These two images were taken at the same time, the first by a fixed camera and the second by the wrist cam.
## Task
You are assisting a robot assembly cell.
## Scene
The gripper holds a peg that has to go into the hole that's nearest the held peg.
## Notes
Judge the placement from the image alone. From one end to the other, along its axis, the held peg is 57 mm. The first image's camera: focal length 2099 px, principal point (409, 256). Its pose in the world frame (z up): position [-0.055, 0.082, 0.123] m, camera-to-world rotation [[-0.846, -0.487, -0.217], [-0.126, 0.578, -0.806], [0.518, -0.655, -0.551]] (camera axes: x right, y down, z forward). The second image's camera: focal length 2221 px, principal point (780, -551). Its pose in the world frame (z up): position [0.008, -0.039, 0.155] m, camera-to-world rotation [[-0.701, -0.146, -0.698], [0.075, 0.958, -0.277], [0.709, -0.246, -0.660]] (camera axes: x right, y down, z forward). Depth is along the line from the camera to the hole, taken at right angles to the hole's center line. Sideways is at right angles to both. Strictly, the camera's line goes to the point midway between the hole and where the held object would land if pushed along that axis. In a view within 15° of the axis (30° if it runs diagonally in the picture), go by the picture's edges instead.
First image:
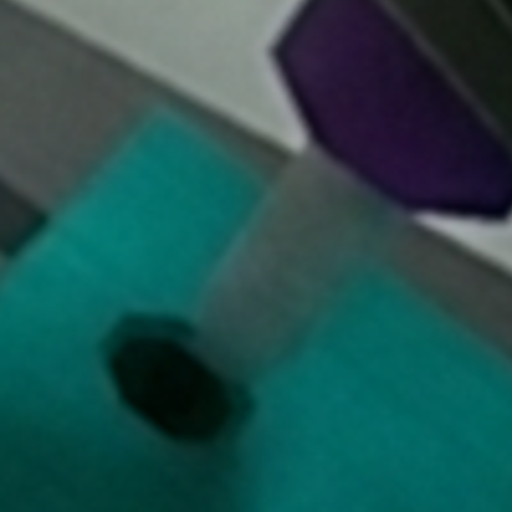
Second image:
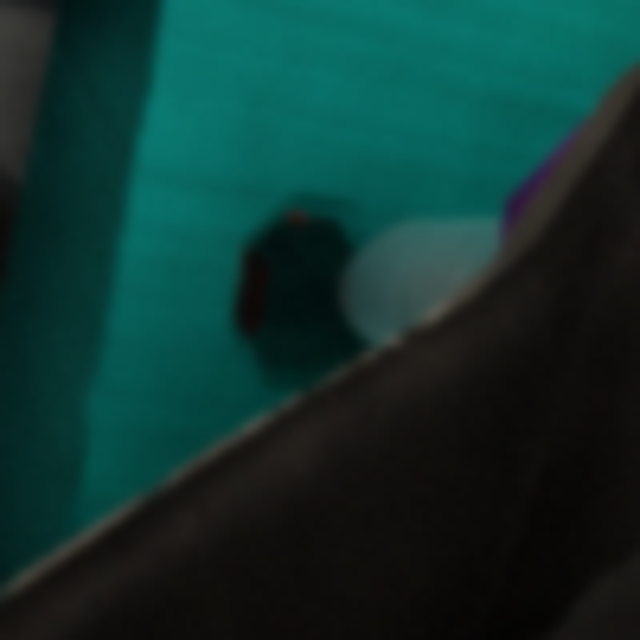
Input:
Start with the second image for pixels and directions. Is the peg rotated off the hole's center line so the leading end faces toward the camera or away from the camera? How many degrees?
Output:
0°
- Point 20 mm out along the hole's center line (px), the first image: (321, 183)
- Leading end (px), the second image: (372, 289)
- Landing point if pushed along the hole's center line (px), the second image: (336, 289)
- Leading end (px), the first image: (227, 355)
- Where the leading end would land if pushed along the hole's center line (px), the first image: (201, 390)
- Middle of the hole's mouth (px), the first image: (178, 377)
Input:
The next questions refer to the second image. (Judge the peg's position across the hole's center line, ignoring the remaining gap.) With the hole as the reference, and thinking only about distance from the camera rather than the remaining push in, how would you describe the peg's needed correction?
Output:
Closer to the camera
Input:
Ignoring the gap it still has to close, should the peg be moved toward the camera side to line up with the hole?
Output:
Yes
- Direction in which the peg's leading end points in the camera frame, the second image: [-0.70, 0.24, 0.67]
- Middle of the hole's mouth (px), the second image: (312, 291)
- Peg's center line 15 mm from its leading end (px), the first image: (334, 209)
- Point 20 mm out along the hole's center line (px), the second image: (511, 292)
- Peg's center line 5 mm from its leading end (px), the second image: (419, 289)
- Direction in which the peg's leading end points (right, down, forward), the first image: [-0.51, 0.66, 0.56]
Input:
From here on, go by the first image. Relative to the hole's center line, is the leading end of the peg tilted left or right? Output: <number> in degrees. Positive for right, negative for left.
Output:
0
